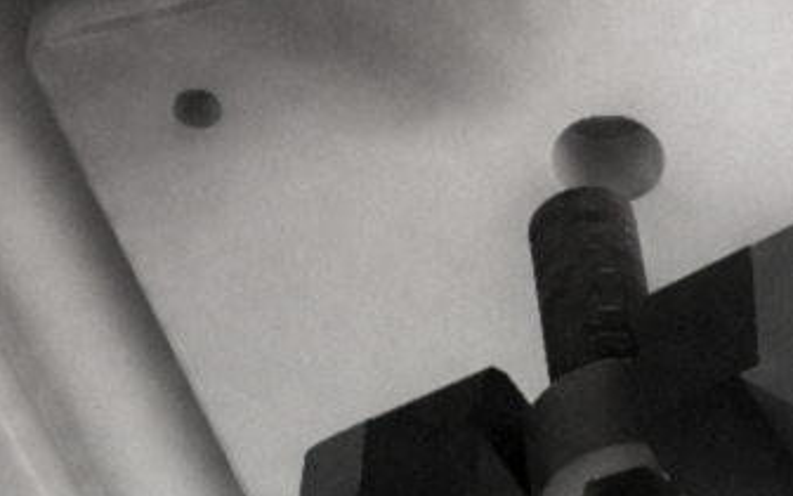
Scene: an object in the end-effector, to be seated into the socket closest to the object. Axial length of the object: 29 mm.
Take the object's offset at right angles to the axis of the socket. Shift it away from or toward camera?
Away
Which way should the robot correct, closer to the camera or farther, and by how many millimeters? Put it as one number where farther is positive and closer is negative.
+3.7 mm
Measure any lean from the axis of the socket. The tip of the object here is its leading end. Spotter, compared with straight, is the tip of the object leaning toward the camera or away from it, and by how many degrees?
Toward the camera, 5°
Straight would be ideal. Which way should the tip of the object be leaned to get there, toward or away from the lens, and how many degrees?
Away from the lens, 5°
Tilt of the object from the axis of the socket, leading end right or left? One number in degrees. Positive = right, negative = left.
-6
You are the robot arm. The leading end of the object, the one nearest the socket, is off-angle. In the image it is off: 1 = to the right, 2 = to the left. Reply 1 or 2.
2
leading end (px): (581, 223)
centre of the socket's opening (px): (606, 161)
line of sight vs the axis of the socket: 37°
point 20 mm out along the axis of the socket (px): (610, 322)
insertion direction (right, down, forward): [-0.12, -0.62, 0.78]
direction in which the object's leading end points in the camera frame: [-0.21, -0.68, 0.70]
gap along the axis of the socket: 12.8 mm
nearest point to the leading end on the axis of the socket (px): (608, 261)
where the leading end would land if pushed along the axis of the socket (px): (580, 123)
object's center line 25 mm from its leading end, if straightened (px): (583, 447)
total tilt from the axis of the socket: 8°
